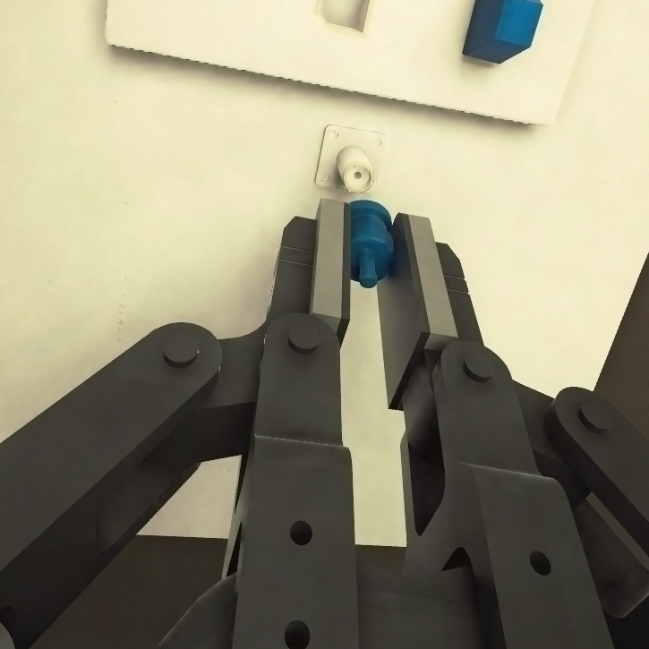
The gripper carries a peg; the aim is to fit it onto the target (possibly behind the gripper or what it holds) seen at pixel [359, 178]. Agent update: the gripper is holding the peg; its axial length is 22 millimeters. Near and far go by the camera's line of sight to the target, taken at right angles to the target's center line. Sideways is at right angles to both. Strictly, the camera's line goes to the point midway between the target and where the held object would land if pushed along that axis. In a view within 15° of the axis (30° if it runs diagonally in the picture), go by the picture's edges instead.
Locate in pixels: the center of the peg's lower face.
(363, 221)
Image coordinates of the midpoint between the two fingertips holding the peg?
(365, 257)
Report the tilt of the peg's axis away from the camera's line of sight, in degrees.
37°
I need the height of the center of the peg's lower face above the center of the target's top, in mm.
4 mm
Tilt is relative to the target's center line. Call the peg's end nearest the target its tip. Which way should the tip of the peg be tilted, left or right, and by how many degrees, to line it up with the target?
Left, 11 degrees
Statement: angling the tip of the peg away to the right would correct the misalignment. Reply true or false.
false
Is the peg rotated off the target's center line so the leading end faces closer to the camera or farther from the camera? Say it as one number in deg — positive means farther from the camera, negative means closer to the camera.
-9
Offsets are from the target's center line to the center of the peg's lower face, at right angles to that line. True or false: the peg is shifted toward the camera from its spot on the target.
False
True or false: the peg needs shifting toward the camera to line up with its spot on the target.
True
